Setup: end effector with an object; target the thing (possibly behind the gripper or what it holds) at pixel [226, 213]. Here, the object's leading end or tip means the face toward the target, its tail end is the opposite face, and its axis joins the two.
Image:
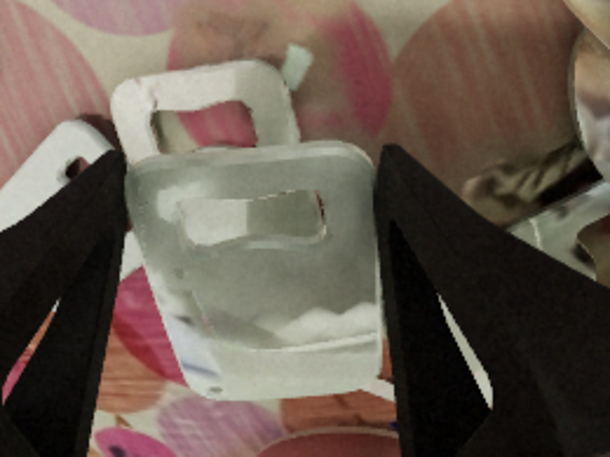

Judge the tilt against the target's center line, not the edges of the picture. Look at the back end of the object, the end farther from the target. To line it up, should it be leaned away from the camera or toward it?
Toward it
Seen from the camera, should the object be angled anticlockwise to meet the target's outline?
Yes
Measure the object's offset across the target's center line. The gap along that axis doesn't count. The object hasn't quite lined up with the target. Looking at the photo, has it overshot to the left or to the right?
It has overshot to the right.
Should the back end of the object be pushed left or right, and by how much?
Left, 13°
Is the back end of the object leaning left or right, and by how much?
Right, 13°
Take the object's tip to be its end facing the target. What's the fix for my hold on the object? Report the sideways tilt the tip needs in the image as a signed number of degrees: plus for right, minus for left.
13°
